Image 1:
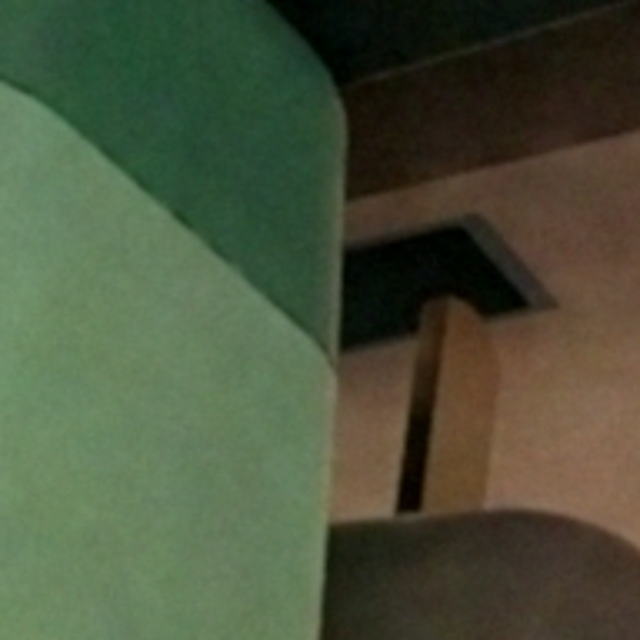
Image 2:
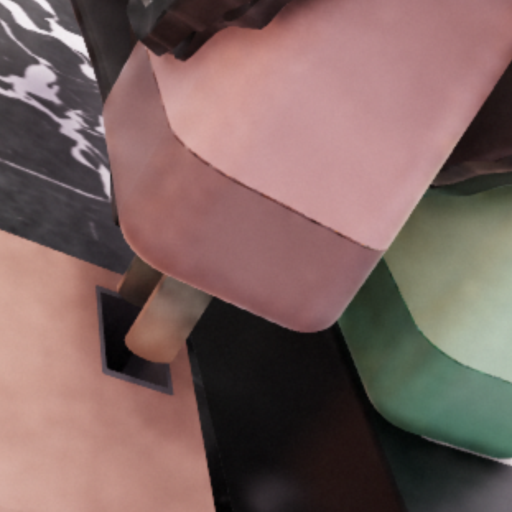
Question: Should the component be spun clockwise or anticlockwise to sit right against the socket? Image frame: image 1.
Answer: anticlockwise
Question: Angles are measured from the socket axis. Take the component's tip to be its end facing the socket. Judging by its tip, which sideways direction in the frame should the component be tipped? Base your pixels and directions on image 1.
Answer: Left
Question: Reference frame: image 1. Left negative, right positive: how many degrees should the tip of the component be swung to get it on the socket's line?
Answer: -6°
